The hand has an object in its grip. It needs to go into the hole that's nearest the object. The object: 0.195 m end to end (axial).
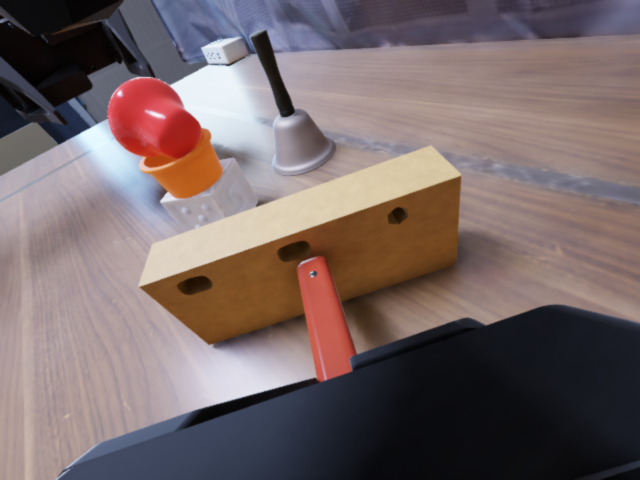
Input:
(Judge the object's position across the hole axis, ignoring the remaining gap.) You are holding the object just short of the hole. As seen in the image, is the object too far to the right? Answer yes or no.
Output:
Yes
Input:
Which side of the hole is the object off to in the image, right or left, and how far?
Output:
Right, 8.0 mm
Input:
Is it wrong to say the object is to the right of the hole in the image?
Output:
No
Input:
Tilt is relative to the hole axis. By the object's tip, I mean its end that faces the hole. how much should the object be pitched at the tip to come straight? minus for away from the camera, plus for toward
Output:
+4°
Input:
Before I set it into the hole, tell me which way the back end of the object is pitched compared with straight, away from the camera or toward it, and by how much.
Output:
Toward the camera by 4°
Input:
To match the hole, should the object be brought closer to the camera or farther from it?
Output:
Closer
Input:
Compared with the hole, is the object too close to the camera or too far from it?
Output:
Too far
